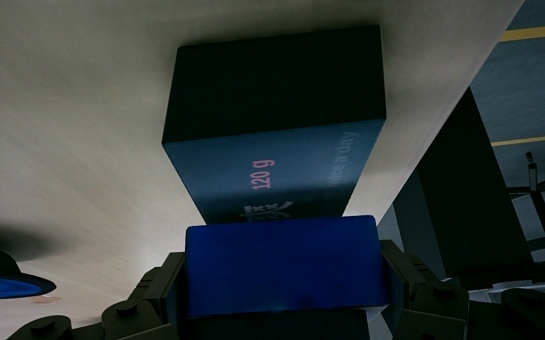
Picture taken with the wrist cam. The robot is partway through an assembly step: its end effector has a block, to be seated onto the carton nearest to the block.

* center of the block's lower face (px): (279, 247)
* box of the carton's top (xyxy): [157, 118, 389, 273]
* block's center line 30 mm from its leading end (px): (284, 327)
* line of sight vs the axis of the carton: 74 degrees
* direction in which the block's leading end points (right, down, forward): [-0.05, -0.88, 0.47]
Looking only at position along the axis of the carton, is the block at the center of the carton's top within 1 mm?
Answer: no
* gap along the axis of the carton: 8 mm
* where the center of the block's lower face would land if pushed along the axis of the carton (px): (277, 229)
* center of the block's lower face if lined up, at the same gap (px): (279, 247)
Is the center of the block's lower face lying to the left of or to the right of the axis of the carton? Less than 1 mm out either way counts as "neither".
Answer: neither
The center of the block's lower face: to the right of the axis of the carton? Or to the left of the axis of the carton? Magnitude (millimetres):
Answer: 0 mm
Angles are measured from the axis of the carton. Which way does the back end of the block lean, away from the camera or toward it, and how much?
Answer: Toward the camera, 4 degrees.
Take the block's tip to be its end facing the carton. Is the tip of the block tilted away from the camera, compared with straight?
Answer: Yes
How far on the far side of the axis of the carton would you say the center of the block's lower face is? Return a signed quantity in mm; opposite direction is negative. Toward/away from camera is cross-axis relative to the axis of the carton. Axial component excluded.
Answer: 0
